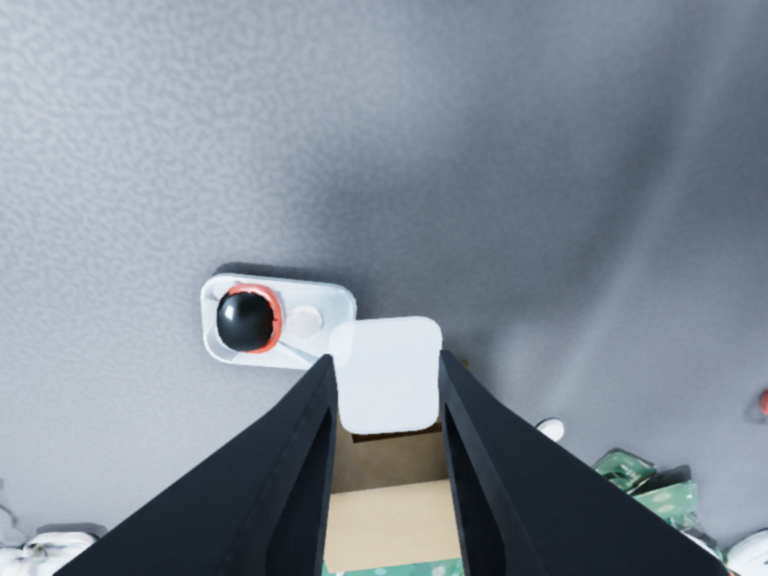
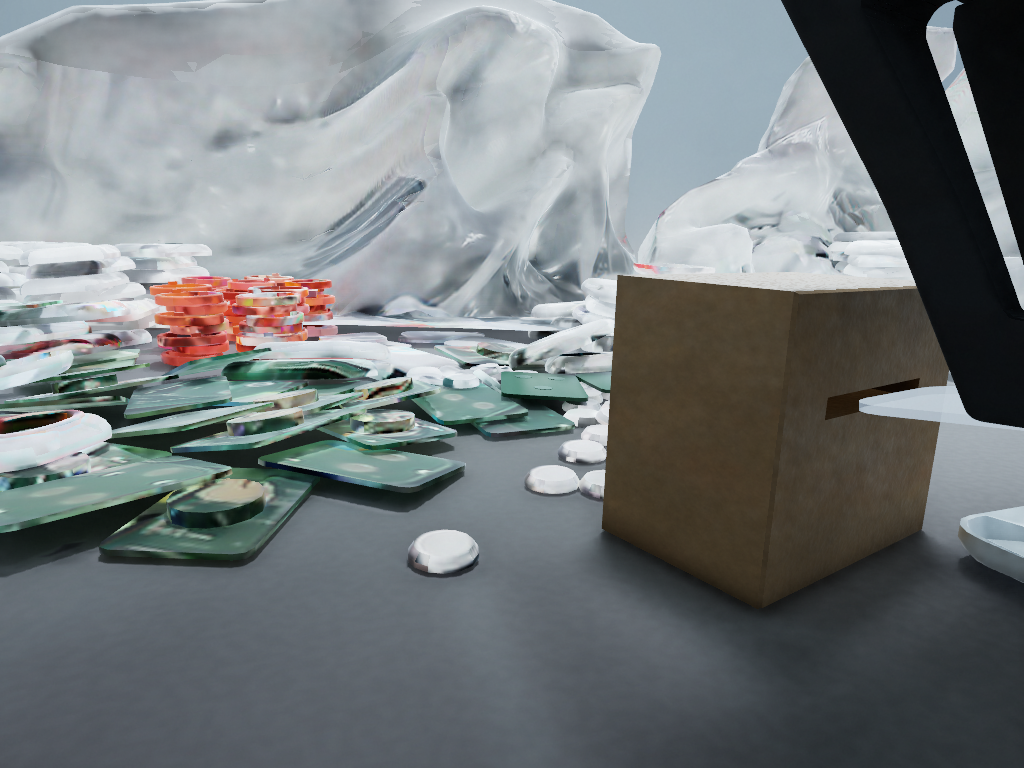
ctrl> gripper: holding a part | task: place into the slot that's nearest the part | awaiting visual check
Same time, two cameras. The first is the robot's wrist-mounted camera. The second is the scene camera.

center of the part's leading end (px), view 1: [390, 430]
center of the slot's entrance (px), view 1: [400, 432]
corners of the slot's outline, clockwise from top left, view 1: [351, 434], [449, 421], [452, 430], [350, 443]
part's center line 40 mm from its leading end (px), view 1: [385, 340]
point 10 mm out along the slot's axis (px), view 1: [396, 409]
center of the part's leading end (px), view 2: [893, 396]
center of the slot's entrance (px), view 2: [875, 397]
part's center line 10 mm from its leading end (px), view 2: [950, 401]
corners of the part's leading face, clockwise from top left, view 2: [851, 400], [931, 385], [931, 393], [851, 409]
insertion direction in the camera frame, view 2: [-0.59, -0.19, 0.79]
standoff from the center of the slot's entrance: 1.5 mm
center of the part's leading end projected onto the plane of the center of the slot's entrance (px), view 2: [884, 395]
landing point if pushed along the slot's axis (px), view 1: [391, 433]
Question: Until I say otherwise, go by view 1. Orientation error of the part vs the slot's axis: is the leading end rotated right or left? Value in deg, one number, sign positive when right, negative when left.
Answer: -5
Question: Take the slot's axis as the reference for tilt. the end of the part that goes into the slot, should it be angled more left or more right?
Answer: right
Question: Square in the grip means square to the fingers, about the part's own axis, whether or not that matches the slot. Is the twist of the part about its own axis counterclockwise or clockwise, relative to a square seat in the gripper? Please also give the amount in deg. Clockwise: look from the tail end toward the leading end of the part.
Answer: counterclockwise, 3°
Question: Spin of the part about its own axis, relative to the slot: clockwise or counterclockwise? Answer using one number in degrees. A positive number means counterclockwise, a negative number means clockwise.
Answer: 1
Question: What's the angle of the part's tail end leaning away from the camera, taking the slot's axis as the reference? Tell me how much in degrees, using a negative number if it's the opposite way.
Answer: -8
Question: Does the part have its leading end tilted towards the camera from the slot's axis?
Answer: no
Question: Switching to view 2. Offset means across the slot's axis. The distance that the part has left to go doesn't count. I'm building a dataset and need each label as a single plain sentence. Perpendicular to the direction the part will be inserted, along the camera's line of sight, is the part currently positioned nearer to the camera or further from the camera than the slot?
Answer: It is positioned further from the camera.
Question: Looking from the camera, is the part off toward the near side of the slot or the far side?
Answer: Far side
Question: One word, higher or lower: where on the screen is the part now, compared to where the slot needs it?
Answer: higher
